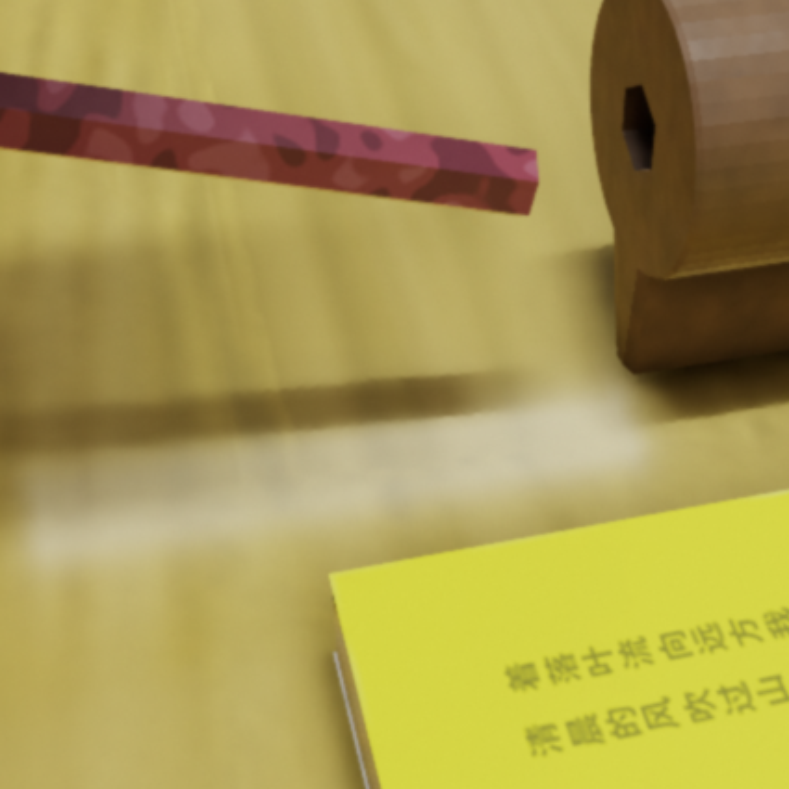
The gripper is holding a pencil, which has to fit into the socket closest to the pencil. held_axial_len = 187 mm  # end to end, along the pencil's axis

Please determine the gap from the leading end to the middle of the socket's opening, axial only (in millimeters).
13.8
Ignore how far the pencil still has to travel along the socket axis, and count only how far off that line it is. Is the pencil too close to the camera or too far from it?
Too close
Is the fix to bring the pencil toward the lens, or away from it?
Away from the lens, 5.1 mm.
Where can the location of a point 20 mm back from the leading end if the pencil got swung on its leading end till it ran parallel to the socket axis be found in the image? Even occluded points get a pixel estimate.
[322, 209]
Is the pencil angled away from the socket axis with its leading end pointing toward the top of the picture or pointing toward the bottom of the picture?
Down
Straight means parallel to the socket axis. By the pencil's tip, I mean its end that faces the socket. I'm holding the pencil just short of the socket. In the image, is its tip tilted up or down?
Down
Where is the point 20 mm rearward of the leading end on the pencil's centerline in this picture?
[323, 155]
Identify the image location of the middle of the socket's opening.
[638, 128]
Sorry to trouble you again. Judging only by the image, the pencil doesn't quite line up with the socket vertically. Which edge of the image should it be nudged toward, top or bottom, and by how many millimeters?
Top, 4.0 mm
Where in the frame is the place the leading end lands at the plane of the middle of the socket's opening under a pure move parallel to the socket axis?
[659, 166]
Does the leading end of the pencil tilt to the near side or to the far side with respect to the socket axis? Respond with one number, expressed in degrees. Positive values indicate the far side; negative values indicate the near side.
4
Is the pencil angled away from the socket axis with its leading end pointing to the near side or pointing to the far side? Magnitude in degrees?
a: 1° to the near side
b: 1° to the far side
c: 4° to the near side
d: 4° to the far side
d
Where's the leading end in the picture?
[526, 183]
